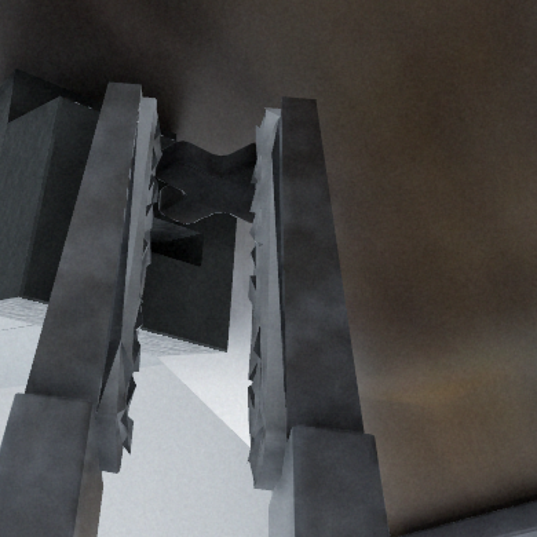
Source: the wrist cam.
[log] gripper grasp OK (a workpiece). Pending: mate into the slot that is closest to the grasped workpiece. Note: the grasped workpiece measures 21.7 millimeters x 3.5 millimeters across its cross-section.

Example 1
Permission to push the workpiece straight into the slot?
Not yet. Tilt the workpiece's back end 7° toward the bottom of the picture and 10° to the near side, pivoting on its leading end. Roll it 3° counterclockwise, as seen from its back end. Move the workpiece 2.4 mm toward the bottom of the picture and 0.8 mm to the far side. Then guide it straight in.
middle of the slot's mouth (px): [144, 231]
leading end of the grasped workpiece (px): [171, 208]
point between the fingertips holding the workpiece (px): [208, 133]
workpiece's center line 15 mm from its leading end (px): [242, 174]
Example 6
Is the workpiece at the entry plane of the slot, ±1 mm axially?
no
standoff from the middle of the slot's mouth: 9.3 mm
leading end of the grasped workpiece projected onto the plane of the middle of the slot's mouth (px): [137, 217]
